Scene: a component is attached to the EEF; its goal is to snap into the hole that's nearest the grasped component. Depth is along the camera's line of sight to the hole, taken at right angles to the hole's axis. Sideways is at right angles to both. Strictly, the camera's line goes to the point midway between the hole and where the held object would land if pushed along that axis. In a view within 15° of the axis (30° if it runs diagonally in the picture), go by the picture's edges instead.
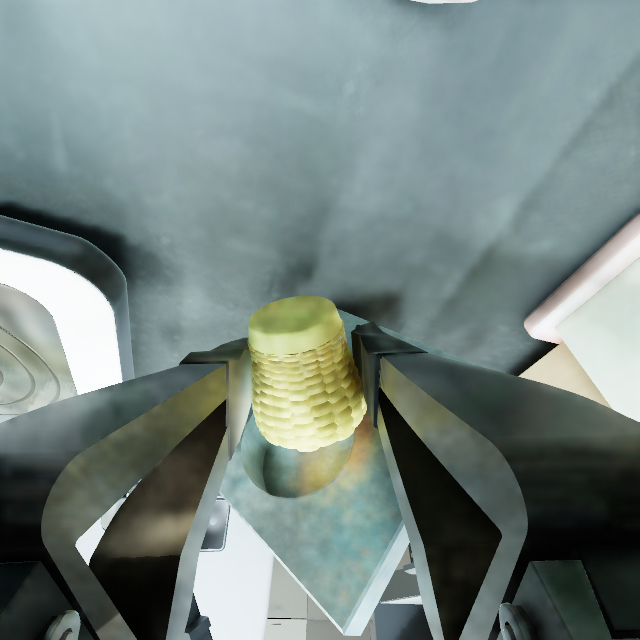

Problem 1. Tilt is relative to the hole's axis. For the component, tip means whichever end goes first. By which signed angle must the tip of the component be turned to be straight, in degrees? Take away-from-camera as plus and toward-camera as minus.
+15°

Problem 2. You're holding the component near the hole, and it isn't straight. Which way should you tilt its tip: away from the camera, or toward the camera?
away

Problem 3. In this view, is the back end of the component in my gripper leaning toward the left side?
No

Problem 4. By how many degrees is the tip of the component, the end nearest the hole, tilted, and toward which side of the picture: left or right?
12° to the left

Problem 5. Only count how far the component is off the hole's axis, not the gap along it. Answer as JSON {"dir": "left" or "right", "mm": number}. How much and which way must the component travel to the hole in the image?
{"dir": "left", "mm": 9}

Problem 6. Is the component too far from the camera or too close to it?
Too far from the camera, by 2 mm.

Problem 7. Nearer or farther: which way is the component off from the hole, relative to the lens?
Farther

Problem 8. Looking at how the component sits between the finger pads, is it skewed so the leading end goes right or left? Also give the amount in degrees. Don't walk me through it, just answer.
right, 7 degrees
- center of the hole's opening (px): [296, 434]
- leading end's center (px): [311, 408]
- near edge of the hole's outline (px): [322, 487]
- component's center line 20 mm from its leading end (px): [301, 361]
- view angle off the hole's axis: 30 degrees
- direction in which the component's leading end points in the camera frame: [0.15, 0.89, 0.44]
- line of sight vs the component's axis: 49 degrees
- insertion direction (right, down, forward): [0.22, 0.69, 0.69]
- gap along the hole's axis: 6 mm
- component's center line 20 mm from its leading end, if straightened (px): [296, 375]
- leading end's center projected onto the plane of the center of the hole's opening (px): [315, 417]
